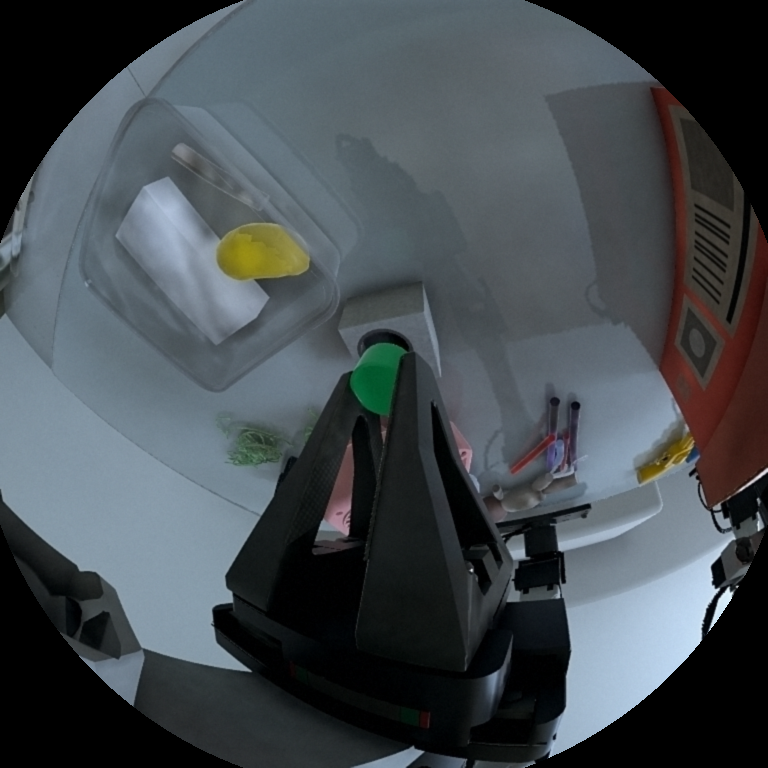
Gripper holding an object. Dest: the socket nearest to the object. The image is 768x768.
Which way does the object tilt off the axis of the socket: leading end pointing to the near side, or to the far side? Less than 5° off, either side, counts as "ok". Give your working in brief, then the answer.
If it were straight, the object would be seen about 47° from end-on
It's seen about 38° from end-on
Its rear end leans 47 - 38 = 9° to the near side, so its leading end points to the far side
Answer: Far side
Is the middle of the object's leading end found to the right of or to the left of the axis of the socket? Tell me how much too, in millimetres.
2.3 mm right
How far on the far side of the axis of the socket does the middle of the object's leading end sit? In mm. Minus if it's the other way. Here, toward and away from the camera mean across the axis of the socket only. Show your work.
Leading end at (389, 369), socket at (385, 351)
Gap along the axis ≈ 27.8 mm
Pushed straight in, it lands at (393, 322)
Its miss has a component of 30.2 px to the near side
Scale that way ≈ 1.72 px/mm
Offset = 30.2 / 1.72 = 17.6 mm
Answer: -17.6
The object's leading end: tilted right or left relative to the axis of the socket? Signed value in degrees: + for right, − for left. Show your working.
Leading end at (389, 369)
10 mm back along its center line: (381, 387)
If it were straight, that would be at (387, 391)
The difference has a component of 6.2 px left
At about 3.06 px/mm, that's 6.2 / 3.06 = 2.0 mm
Its rear end leans asin(2.0 / 10) = 12° that way, so its leading end points right
Answer: 12
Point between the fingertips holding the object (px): (384, 369)
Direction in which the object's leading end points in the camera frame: [0.26, -0.61, 0.75]
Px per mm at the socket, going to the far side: 1.6
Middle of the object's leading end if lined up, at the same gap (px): (380, 399)
